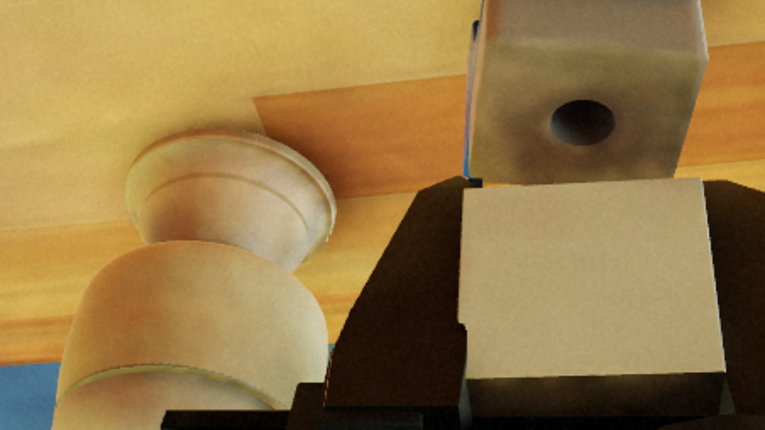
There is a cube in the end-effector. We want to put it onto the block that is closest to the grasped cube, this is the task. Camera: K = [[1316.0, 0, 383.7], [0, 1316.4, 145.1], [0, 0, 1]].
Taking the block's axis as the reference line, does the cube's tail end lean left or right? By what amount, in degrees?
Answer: Left, 0.2°
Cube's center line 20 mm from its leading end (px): [591, 382]
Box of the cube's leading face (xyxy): [462, 175, 702, 323]
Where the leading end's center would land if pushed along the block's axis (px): [581, 144]
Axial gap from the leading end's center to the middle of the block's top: 20.3 mm
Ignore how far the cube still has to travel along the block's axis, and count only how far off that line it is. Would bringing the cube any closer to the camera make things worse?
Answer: No
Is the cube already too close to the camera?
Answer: No
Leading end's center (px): [586, 254]
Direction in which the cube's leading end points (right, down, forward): [0.07, -0.72, 0.69]
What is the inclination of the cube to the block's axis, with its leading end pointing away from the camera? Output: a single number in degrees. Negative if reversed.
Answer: -0.2
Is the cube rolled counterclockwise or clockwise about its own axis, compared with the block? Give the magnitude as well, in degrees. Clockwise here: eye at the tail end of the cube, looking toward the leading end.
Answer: Counterclockwise, 11.5°
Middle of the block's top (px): [582, 123]
